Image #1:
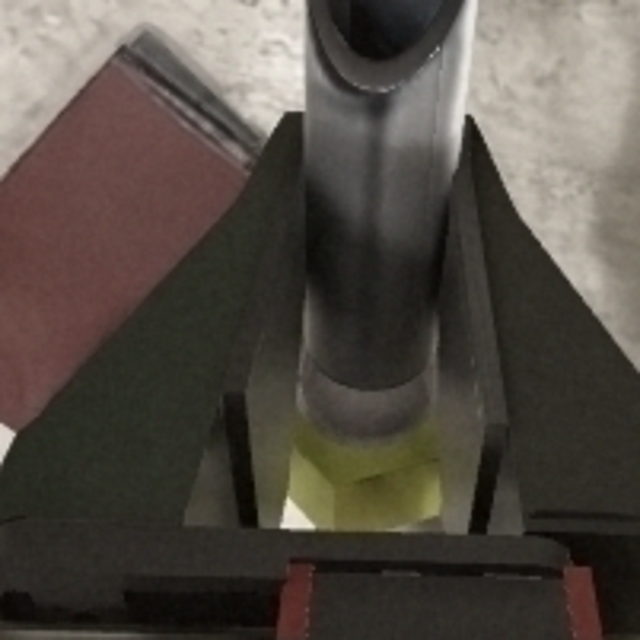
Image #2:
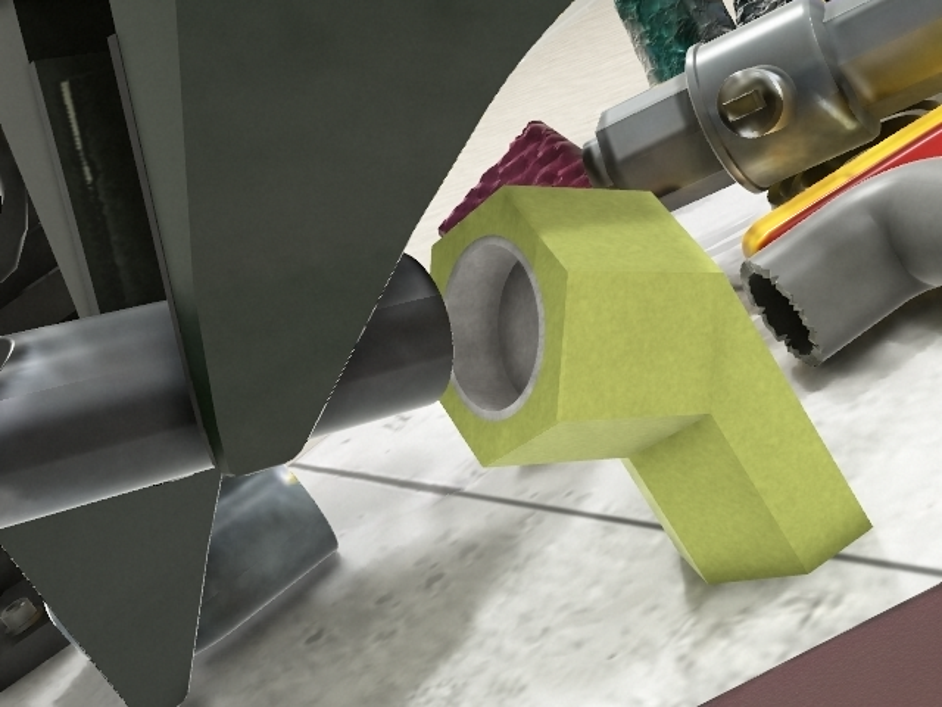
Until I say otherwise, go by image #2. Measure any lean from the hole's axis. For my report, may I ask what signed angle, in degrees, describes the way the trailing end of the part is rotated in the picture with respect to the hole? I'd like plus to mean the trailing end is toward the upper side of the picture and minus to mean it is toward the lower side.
-11.3°
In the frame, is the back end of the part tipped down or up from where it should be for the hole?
down
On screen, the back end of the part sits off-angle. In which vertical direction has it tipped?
Down
